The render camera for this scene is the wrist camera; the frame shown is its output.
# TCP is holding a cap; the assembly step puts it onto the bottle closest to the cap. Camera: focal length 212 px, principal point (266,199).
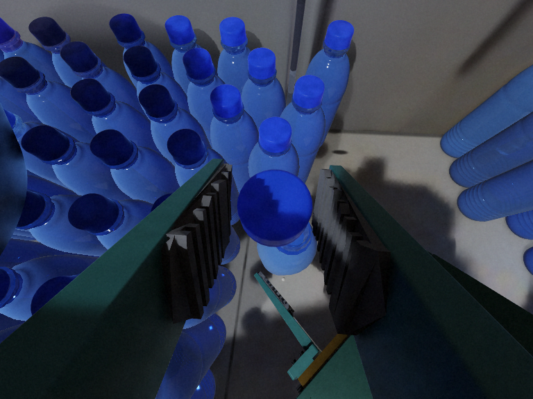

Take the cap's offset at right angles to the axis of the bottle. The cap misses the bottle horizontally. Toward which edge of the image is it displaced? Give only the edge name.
left
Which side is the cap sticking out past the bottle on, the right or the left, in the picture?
left
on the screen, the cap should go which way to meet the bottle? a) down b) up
b
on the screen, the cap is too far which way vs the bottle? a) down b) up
a
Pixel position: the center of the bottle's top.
(293,229)
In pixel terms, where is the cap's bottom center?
(274,212)
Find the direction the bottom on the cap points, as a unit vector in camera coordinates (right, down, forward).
[0.01, 0.35, 0.94]
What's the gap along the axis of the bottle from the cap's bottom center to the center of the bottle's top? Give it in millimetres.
Can't tell exactly when looking along the axis: probably 55 to 71 mm. A side view would settle it.
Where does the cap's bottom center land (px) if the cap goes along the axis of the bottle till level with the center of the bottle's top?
(271,236)
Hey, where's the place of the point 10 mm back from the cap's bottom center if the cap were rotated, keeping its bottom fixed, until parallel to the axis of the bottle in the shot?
(274,205)
